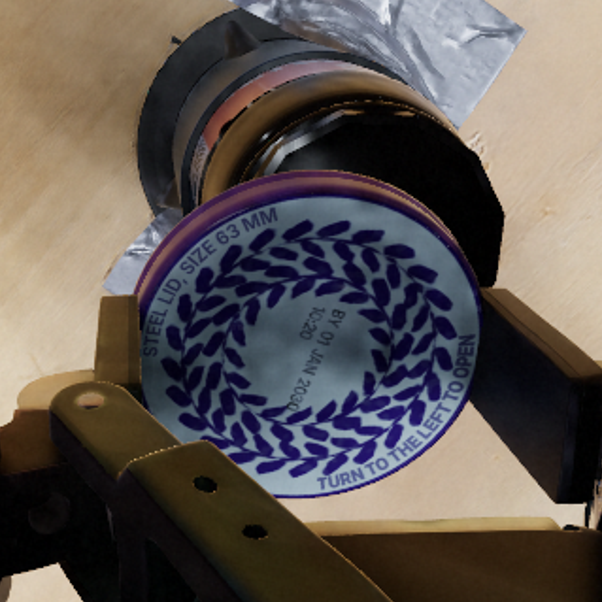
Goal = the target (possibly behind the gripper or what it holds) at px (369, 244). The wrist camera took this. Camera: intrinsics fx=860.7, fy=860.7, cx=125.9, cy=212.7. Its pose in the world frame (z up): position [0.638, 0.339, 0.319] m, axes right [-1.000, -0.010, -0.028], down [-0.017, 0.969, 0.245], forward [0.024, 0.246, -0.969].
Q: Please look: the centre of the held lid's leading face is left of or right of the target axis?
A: left
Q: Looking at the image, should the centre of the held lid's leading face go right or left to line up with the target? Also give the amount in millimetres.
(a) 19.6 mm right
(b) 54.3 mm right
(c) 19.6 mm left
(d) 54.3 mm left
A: a
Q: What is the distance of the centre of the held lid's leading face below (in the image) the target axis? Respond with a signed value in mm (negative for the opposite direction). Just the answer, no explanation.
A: 9.6
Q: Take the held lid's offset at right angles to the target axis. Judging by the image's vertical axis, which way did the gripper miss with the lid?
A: Down
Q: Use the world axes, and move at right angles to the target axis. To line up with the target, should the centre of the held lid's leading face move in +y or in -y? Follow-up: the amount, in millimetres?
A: -y, 9.8 mm
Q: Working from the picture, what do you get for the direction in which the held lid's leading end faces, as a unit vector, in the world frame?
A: [0.04, -0.12, -0.99]
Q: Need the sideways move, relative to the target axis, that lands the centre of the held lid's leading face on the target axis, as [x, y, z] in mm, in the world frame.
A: [-19.5, -9.8, 0.0]
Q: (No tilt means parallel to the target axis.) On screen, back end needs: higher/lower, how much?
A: Higher, 7°
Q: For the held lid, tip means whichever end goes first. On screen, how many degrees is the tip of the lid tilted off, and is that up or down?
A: 7°, up
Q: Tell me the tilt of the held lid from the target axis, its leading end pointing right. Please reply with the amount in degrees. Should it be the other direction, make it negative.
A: -2
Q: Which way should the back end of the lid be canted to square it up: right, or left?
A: It should be canted left.
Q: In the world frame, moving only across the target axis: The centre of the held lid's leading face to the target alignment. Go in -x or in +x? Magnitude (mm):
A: -x, 19.5 mm
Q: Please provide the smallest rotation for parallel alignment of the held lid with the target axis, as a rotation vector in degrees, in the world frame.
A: [7, 2, 0]
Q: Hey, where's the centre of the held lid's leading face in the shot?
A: (300, 334)
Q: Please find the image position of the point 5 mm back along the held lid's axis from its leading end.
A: (305, 347)
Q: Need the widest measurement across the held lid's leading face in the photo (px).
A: 353 px
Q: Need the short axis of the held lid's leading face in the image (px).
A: 304 px
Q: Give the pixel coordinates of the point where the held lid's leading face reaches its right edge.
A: (474, 332)
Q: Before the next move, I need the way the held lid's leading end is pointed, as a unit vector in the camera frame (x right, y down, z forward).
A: [-0.01, -0.36, 0.93]
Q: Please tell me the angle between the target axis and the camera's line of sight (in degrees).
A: 21°
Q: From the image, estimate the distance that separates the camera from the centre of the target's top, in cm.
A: 19.8 cm
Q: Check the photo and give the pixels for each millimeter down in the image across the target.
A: 4.3
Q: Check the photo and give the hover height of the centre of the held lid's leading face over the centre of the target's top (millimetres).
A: 29.1 mm
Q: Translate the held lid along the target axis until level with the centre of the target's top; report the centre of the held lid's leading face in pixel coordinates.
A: (278, 285)
